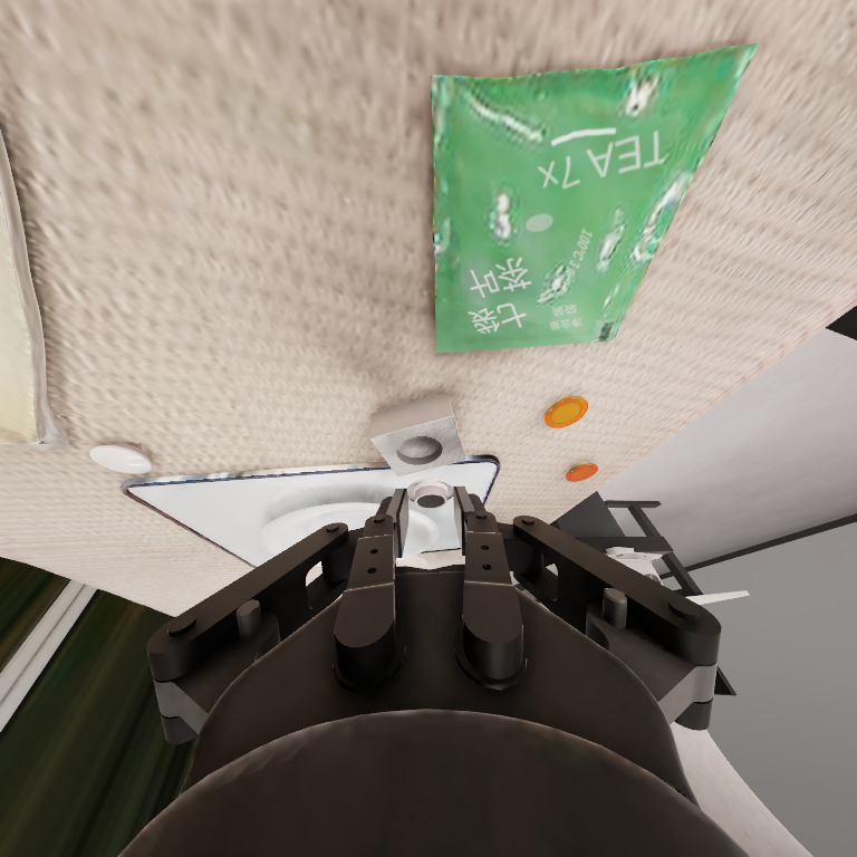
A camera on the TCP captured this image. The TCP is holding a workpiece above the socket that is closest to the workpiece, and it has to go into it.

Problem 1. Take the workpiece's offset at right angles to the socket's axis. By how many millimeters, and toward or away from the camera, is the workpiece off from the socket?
5.7 mm away from the camera.

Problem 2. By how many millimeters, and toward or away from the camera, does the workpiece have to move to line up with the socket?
5.7 mm toward the camera.

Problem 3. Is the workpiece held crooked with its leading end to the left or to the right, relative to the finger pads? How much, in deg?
1° left

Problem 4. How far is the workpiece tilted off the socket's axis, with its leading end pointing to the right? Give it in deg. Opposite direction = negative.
4

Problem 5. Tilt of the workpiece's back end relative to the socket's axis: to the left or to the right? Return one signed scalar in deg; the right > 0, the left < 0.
-4
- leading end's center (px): [430, 485]
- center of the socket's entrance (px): [419, 451]
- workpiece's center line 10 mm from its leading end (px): [430, 500]
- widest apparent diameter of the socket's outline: 46 px
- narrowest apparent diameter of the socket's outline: 28 px
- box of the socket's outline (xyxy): [396, 436, 442, 465]
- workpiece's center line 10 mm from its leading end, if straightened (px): [431, 500]
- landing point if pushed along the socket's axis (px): [426, 456]
